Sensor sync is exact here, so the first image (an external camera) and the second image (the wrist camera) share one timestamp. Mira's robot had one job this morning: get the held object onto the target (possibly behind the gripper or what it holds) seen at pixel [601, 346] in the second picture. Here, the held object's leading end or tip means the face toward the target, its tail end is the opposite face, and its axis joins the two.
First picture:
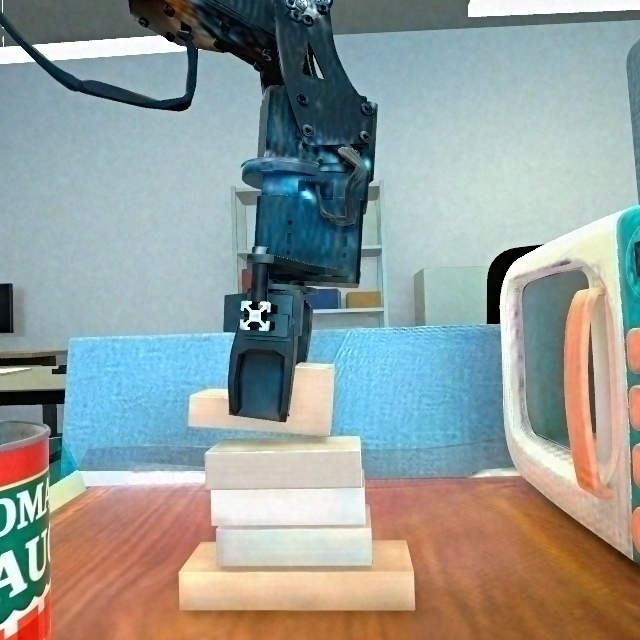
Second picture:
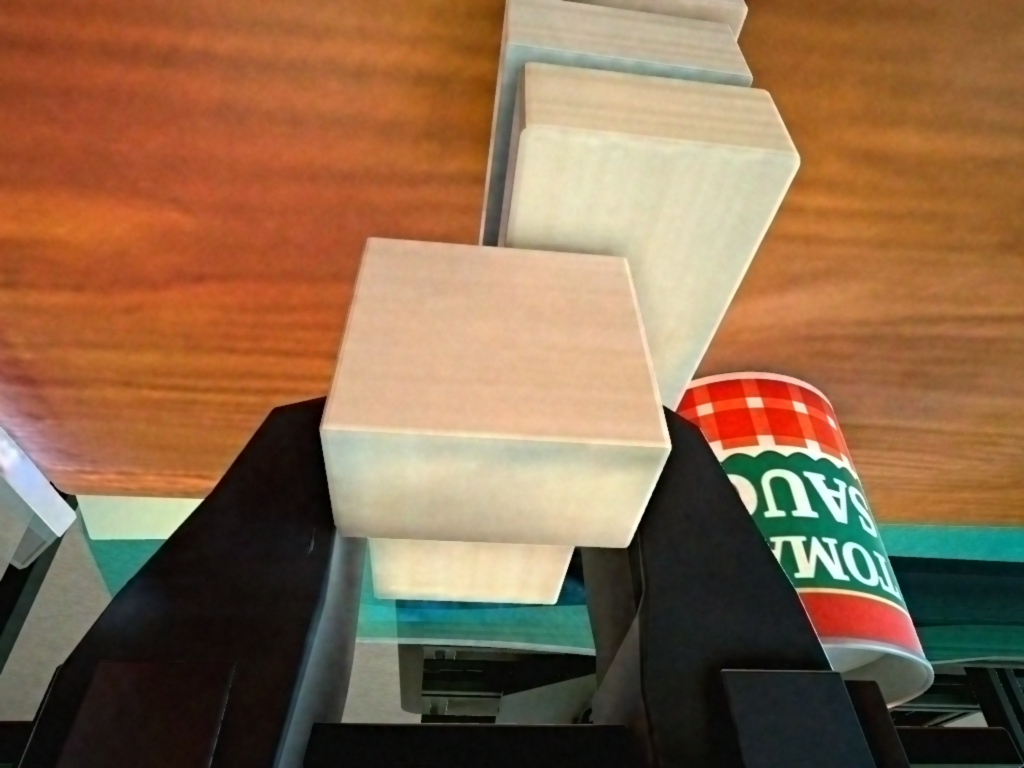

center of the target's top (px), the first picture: (286, 443)
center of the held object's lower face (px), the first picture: (263, 425)
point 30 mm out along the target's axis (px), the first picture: (284, 370)
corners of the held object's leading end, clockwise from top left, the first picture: (187, 427), (206, 415), (331, 424), (329, 436)
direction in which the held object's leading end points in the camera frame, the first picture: [-0.06, 1.00, -0.02]
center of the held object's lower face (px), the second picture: (480, 419)
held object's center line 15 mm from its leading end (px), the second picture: (478, 507)
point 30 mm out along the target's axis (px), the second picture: (626, 551)
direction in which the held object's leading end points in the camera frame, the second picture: [-0.02, -0.72, 0.70]
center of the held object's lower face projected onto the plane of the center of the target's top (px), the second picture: (481, 393)
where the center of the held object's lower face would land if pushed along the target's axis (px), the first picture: (263, 436)
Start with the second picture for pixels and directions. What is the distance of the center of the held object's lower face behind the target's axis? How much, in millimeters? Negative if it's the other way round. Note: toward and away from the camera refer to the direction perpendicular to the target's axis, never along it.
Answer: 9.3
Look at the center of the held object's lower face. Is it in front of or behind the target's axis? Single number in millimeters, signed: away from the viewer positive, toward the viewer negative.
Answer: 9.3
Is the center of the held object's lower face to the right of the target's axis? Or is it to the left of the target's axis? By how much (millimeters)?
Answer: 17.4 mm left
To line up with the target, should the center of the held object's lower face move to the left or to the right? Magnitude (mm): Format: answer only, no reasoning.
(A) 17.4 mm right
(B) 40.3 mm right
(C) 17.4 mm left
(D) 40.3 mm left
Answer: A
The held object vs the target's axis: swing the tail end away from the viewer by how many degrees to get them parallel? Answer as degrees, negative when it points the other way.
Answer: 5
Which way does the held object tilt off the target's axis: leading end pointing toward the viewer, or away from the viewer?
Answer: away
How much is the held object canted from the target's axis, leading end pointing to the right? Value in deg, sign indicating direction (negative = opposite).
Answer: -1
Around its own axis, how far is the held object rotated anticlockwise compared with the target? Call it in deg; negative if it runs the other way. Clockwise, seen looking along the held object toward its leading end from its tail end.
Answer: 1
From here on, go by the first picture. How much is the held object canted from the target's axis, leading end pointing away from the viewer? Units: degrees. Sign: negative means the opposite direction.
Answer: 1
